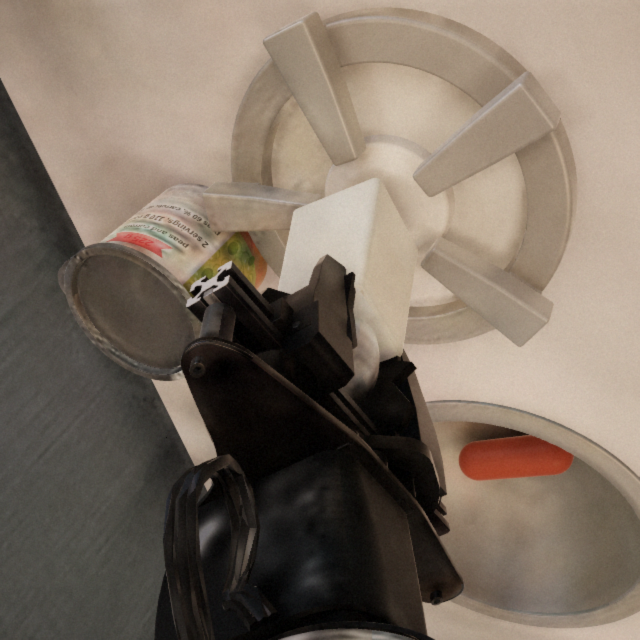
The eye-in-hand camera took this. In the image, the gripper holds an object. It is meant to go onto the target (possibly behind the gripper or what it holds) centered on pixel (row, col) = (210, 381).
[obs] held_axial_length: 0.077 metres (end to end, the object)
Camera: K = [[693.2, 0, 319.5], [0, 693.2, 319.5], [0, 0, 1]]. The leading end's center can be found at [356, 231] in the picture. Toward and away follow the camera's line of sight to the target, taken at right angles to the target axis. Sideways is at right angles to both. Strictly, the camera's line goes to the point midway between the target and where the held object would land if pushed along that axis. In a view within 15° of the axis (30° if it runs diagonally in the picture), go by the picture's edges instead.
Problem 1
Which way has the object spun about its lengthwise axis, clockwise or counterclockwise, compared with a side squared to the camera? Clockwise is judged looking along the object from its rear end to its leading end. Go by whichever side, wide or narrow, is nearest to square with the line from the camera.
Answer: Counterclockwise
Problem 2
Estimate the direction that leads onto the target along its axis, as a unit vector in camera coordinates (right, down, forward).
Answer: [0.40, -0.57, 0.72]
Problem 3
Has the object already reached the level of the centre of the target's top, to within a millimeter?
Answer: No
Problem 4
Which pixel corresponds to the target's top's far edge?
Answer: [357, 241]
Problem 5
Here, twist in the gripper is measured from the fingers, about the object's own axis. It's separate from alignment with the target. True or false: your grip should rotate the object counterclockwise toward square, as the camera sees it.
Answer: True
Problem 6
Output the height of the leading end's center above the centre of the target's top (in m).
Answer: 0.019 m
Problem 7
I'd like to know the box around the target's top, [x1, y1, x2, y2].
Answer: [336, 165, 427, 252]
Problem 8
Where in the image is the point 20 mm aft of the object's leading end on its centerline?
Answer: [350, 266]
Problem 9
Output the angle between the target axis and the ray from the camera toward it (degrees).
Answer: 34.0°
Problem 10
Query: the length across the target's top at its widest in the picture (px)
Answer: 97 px
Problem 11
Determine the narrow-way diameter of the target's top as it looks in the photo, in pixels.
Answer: 81 px
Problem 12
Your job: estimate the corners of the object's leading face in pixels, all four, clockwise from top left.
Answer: [290, 210], [379, 174], [420, 253], [335, 282]
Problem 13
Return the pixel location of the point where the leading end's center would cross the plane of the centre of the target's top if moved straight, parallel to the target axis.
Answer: [374, 207]
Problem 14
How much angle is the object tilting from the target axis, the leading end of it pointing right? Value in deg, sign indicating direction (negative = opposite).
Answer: -14.8
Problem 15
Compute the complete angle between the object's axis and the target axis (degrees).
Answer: 15.7°
